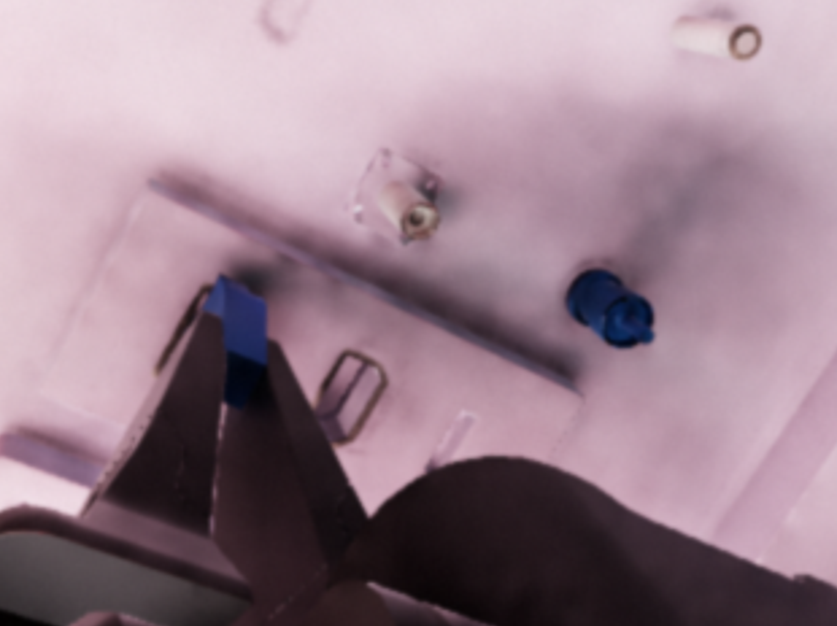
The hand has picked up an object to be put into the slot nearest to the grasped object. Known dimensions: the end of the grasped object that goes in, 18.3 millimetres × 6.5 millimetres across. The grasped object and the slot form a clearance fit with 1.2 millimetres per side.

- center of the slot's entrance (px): (201, 338)
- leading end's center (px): (213, 316)
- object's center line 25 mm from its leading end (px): (232, 375)
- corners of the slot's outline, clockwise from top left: (207, 288), (243, 305), (196, 386), (159, 371)
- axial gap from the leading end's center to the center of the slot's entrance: 1 mm
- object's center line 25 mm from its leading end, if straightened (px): (231, 377)
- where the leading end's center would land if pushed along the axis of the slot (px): (212, 315)
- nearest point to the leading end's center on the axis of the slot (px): (202, 340)
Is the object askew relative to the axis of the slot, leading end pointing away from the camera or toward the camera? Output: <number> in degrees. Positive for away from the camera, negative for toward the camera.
0.8
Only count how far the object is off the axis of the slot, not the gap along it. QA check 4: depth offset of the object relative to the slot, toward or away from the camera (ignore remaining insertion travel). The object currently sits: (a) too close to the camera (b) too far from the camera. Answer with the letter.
a
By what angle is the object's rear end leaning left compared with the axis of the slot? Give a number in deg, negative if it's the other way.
-0.4
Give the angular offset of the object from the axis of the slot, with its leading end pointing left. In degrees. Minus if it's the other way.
0.4
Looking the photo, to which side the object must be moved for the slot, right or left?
Left
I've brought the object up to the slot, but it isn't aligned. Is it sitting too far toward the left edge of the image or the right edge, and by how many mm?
The right edge, 4 mm
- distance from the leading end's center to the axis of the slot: 6 mm
